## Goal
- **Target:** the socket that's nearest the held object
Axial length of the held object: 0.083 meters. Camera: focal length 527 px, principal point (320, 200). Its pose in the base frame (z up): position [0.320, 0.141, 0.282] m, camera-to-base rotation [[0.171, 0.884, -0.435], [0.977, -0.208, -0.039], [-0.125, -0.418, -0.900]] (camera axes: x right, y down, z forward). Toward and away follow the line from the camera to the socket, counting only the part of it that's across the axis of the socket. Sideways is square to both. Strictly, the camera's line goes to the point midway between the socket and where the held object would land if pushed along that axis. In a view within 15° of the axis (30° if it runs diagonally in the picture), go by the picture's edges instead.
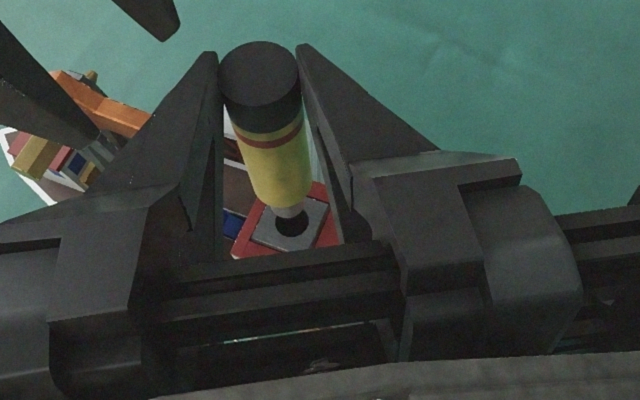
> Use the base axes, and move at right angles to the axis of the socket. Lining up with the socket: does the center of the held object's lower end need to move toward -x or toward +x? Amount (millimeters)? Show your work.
Move to the right ≈ -1.3 mm, along [-0.23, 0.97, 0.00]
Move further from the camera ≈ -1.0 mm, along [-0.97, -0.23, 0.00]
x: -1.3 × -0.23 + -1.0 × -0.97 = 1.3 mm
Answer: 1.3 mm +x

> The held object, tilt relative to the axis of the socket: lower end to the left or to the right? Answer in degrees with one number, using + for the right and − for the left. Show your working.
Lower end at (288, 205)
50 mm back along its center line: (272, 138)
If it were straight, that would be at (260, 141)
The difference has a component of 12.3 px to the right
At about 3.11 px/mm, that's 12.3 / 3.11 = 4.0 mm
Its upper end leans asin(4.0 / 50) = 5° that way, so its lower end points to the left
Answer: -5

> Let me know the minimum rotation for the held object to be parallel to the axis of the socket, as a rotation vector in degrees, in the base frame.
[5, 0, 0]

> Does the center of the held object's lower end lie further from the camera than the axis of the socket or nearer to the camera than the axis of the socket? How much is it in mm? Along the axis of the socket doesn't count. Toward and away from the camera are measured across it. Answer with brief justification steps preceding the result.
Lower end at (288, 205), socket at (291, 221)
Gap along the axis ≈ 13.6 mm
Pushed straight in, it lands at (293, 218)
Its miss has a component of 2.1 px further from the camera
Scale that way ≈ 2.11 px/mm
Offset = 2.1 / 2.11 = 1.0 mm
Answer: 1.0 mm further

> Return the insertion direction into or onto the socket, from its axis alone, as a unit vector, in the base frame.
[0.00, 0.00, -1.00]

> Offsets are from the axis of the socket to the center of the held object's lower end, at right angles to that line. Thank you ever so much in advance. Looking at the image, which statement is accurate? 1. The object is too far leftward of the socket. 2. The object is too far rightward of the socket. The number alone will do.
2

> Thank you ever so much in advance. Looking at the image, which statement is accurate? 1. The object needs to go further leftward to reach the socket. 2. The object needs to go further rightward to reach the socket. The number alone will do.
1
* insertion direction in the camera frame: [0.12, 0.42, 0.90]
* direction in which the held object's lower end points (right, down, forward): [0.05, 0.44, 0.90]
